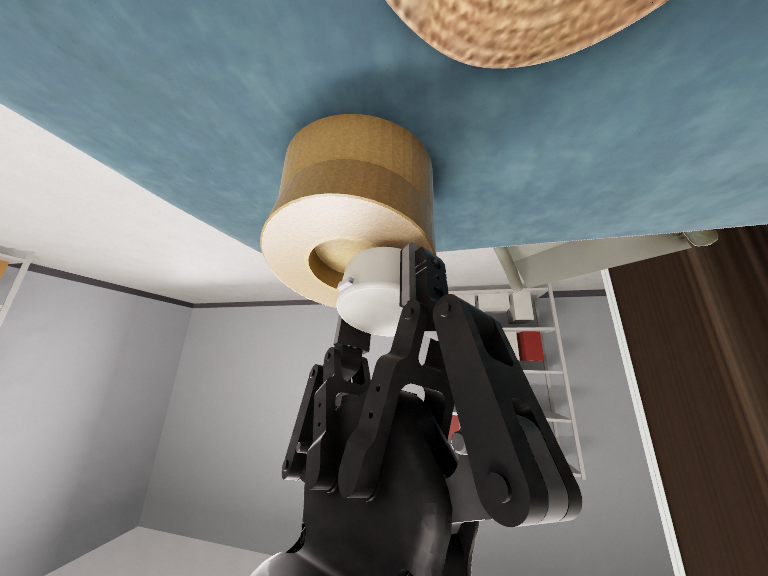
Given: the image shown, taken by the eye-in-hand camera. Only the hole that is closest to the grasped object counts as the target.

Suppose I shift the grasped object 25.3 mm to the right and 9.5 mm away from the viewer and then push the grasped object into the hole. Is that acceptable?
No. That move goes the wrong way. Swing the grasped object's back end 2° to the right and 2° away from the viewer, pivoting on its leading end. Shift the grasped object 25.3 mm to the left and 9.5 mm away from the viewer. Then guide it straight in.
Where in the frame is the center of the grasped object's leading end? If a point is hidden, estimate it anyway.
(388, 278)
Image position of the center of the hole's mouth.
(350, 269)
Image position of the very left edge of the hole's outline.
(308, 263)
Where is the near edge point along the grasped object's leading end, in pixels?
(395, 247)
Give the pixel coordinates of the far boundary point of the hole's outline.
(349, 291)
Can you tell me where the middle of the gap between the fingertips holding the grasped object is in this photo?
(385, 282)
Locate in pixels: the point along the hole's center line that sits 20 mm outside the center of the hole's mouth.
(345, 294)
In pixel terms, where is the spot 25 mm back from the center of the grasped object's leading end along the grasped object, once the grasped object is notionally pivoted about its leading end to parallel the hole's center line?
(385, 313)
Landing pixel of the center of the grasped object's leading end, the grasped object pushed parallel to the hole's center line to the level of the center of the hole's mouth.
(389, 265)
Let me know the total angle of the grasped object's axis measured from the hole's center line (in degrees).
3°
